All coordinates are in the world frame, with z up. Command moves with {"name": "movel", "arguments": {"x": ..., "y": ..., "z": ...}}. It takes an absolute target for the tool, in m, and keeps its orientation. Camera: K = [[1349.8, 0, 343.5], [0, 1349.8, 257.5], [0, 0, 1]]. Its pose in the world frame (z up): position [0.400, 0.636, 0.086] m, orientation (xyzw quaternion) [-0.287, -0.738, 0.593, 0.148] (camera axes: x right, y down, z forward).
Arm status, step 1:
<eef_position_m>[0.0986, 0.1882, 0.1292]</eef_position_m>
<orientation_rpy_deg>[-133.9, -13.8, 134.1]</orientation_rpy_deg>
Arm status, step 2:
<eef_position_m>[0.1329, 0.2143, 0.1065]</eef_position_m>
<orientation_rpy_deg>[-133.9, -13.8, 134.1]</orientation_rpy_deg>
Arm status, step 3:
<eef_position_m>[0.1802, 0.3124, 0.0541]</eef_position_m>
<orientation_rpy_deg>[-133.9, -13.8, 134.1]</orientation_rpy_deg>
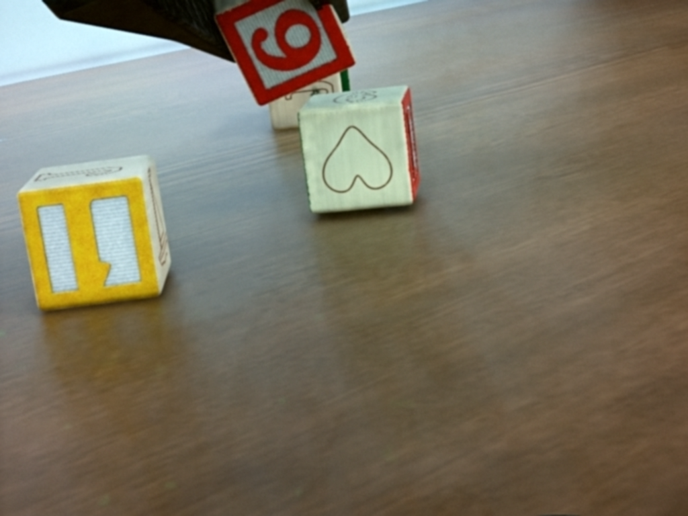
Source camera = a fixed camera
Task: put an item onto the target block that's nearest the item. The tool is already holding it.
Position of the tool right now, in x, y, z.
[0.1802, 0.3124, 0.0541]
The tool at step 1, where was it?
[0.0986, 0.1882, 0.1292]
